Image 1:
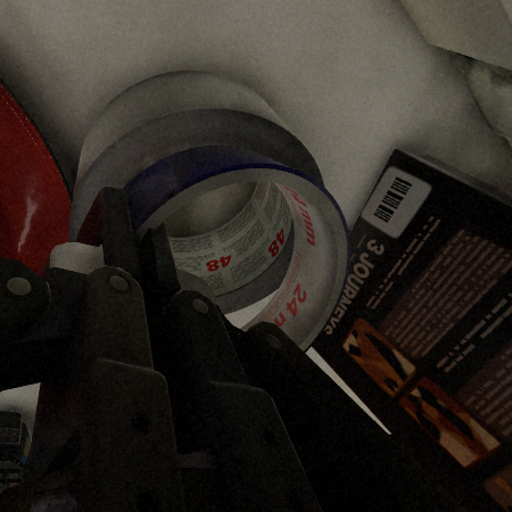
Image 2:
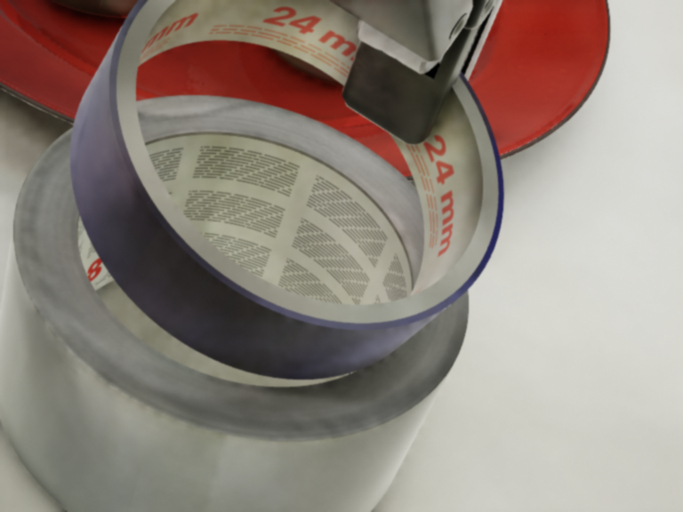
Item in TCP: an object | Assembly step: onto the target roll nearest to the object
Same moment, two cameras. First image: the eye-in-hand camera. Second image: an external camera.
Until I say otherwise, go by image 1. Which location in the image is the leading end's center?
[205, 262]
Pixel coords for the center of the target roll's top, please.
[200, 234]
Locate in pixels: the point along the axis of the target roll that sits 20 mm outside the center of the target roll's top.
[209, 266]
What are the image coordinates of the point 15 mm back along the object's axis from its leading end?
[222, 283]
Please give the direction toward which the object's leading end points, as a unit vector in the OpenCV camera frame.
[-0.33, -0.38, 0.86]
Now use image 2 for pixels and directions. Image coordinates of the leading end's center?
[268, 190]
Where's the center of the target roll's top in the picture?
[251, 248]
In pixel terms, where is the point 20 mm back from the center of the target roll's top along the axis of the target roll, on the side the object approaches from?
[273, 184]
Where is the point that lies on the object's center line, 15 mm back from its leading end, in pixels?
[298, 155]
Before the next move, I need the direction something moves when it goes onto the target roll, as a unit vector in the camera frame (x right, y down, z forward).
[-0.28, 0.68, 0.68]
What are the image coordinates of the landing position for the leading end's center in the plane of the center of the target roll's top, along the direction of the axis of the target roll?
[249, 245]
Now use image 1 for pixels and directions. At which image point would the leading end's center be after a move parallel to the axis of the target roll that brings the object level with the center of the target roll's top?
[198, 235]
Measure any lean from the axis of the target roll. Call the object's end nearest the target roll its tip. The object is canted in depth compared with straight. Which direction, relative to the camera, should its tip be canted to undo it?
Toward the camera
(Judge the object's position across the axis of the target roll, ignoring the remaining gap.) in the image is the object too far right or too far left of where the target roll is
too far left
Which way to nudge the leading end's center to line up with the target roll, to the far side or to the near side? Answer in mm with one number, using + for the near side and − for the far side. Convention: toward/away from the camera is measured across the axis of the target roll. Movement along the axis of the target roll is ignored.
0.1
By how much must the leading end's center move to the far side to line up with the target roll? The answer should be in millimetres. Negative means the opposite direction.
-0.1
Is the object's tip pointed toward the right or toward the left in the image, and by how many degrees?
Toward the left, 15.6°
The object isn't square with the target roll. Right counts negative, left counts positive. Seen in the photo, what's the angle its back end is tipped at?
-15.6°
